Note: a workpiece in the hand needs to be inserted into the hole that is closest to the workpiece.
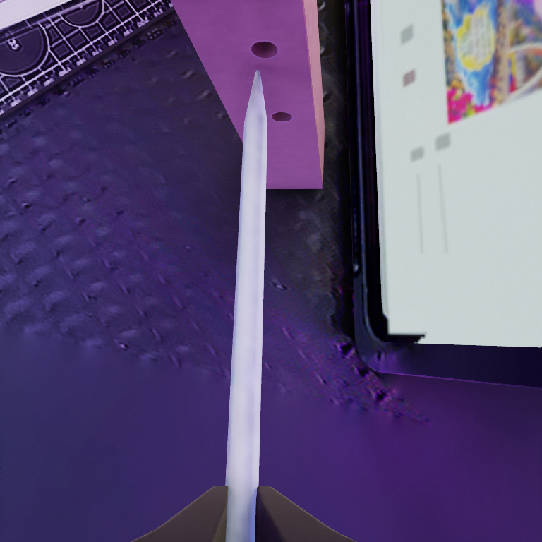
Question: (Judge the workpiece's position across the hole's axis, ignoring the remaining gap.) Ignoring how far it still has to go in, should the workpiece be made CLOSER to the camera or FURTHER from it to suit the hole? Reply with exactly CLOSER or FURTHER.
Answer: CLOSER
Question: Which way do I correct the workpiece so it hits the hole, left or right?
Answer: right
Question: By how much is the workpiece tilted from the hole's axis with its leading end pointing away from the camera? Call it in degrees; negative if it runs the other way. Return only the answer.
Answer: +15
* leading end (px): [257, 71]
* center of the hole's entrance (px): [264, 49]
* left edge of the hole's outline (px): [251, 48]
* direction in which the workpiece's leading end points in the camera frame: [0.02, -0.93, 0.38]
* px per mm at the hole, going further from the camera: 2.3
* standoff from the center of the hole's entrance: 1.8 mm
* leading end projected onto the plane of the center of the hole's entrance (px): [258, 65]
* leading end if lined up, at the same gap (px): [264, 56]
